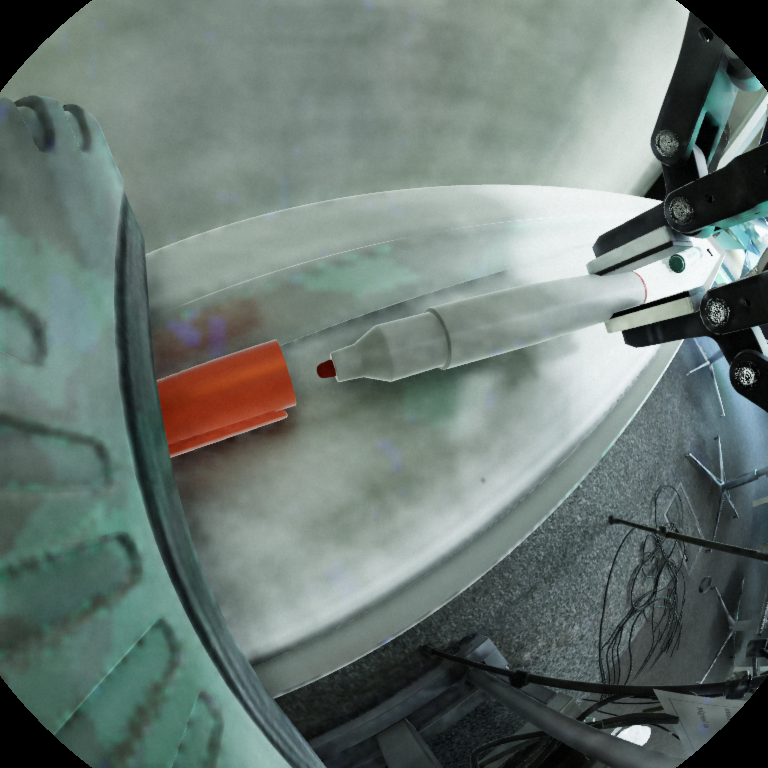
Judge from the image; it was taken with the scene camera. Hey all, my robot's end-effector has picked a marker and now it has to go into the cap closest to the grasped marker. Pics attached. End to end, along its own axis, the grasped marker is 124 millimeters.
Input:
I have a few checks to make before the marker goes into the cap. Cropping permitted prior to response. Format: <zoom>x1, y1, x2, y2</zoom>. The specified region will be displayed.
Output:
<zoom>260, 300, 450, 490</zoom>
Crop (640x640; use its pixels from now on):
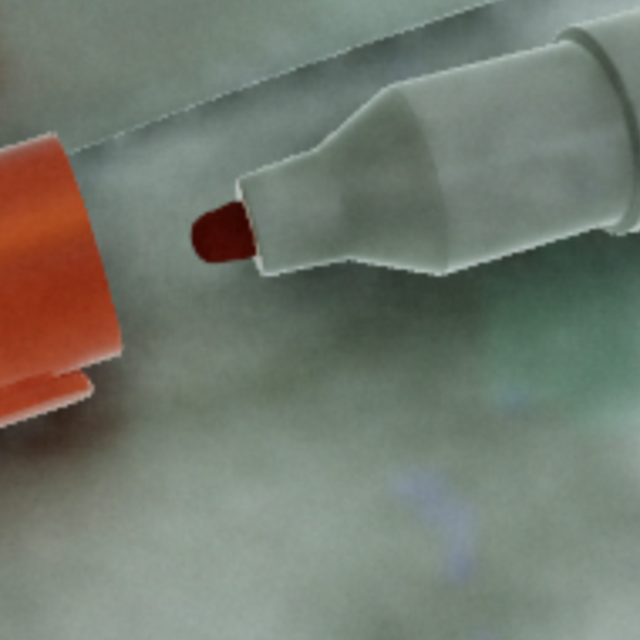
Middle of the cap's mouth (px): (85,243)
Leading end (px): (192,244)
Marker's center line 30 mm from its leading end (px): (589,132)
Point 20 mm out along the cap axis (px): (347,163)
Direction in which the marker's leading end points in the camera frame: [-0.93, 0.28, -0.22]
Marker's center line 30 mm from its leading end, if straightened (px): (564,130)
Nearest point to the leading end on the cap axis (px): (176,215)
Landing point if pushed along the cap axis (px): (98,274)
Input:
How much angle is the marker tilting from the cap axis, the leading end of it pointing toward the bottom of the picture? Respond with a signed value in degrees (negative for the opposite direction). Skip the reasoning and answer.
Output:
-1.1
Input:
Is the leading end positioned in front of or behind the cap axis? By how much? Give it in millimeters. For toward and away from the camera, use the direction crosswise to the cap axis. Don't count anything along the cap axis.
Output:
Unclear from this view: probably between 10.0 mm in front and 2.0 mm behind. I'd look again from closer, or from another side.
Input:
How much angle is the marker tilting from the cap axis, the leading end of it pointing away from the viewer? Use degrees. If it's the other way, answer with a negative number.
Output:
7.8
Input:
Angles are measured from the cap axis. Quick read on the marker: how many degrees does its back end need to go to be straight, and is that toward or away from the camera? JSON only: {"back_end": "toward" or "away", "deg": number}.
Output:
{"back_end": "away", "deg": 7.8}
